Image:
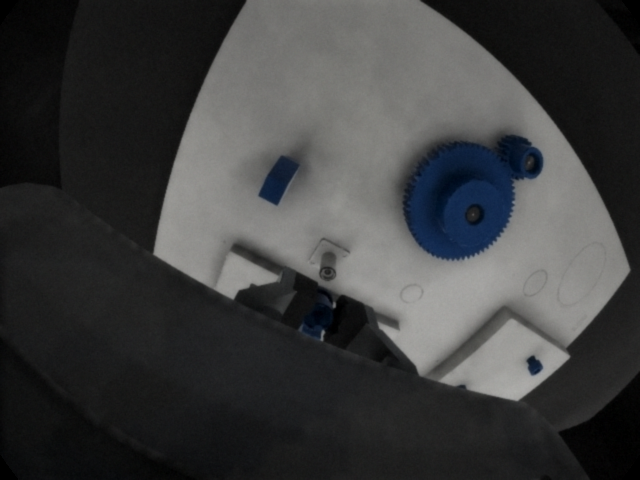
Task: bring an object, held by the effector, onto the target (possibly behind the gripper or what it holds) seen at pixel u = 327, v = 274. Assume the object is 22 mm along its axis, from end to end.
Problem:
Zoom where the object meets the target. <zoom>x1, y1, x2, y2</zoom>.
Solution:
<zoom>280, 240, 390, 350</zoom>
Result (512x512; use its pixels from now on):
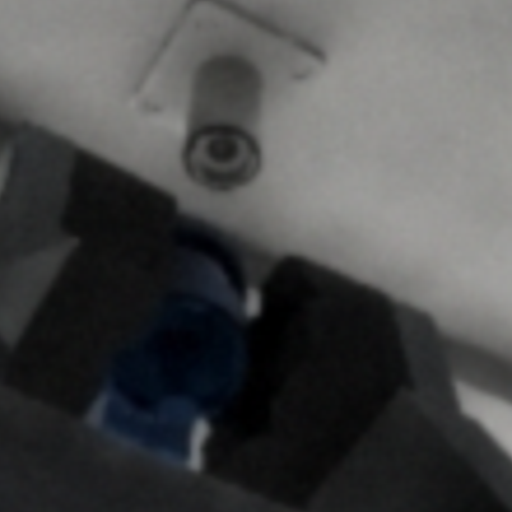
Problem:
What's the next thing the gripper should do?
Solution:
Tilt the object's back end 4.7° to the left and 11.6° further from the camera, pivoting on its leading end. Move the object 4.1 mm to the right and 2.5 mm nearer to the camera. Then guide it straight on.
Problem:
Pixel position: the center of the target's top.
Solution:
[221, 160]
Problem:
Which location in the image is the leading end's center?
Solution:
[169, 278]
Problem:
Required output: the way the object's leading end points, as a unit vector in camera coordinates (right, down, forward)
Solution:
[-0.03, -0.27, 0.96]
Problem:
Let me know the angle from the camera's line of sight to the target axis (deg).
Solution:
34.3
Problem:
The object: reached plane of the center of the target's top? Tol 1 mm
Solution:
No
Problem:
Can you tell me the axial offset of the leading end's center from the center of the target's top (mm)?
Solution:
17.3
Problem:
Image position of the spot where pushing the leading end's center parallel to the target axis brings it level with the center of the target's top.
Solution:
[182, 175]
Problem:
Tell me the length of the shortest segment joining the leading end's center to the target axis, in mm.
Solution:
4.8
